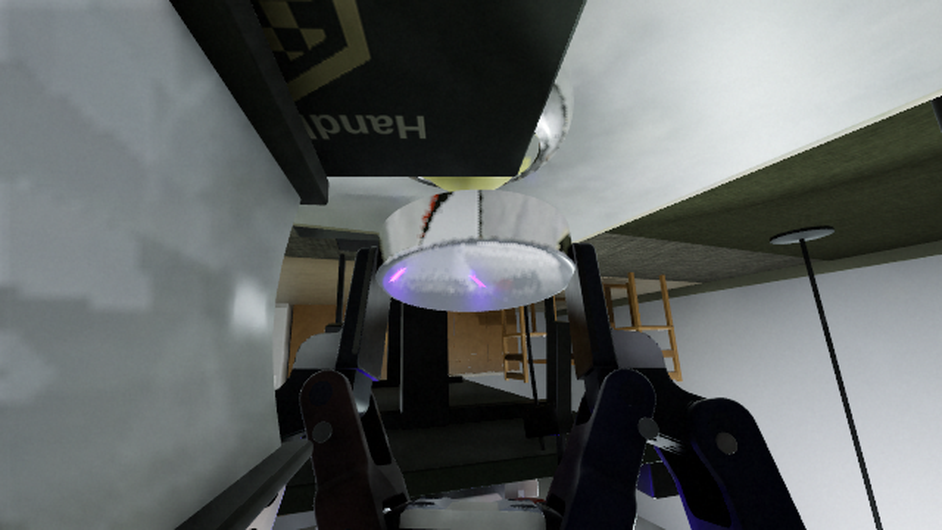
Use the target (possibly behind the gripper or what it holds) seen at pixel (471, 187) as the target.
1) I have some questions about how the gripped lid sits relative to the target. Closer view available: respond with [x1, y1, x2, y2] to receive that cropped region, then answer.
[340, 90, 630, 380]
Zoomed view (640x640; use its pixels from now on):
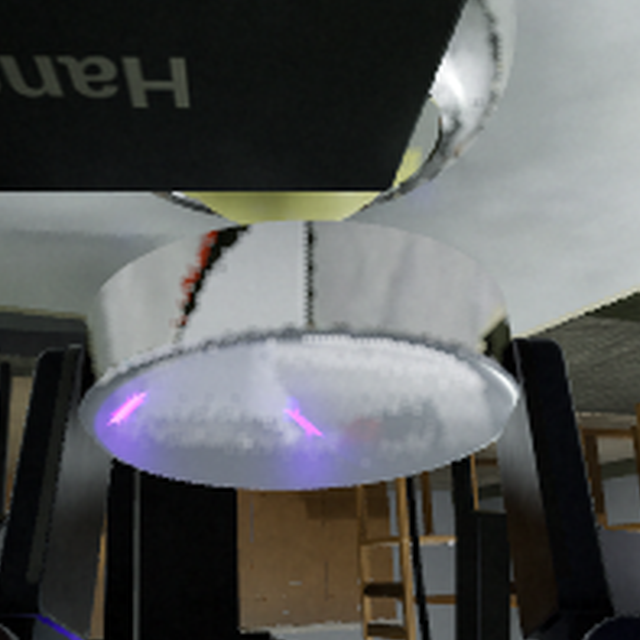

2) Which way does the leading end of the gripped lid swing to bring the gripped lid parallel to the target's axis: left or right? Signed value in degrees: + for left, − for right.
0

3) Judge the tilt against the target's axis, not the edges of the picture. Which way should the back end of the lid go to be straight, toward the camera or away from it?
Away from the camera, by 10°.

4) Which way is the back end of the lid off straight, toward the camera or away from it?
Toward the camera, by 10°.

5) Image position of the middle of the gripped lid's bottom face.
(296, 341)

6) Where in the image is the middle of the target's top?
(290, 216)

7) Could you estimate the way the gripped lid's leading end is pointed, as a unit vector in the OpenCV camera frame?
[-0.03, -0.92, 0.40]

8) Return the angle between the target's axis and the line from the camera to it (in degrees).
64

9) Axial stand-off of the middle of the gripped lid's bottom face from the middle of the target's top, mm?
21.1 mm

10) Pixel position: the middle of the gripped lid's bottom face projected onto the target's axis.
(294, 341)

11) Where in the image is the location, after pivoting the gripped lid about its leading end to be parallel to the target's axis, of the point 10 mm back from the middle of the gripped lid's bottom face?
(299, 404)

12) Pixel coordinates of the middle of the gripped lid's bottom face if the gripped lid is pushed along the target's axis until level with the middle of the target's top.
(292, 216)
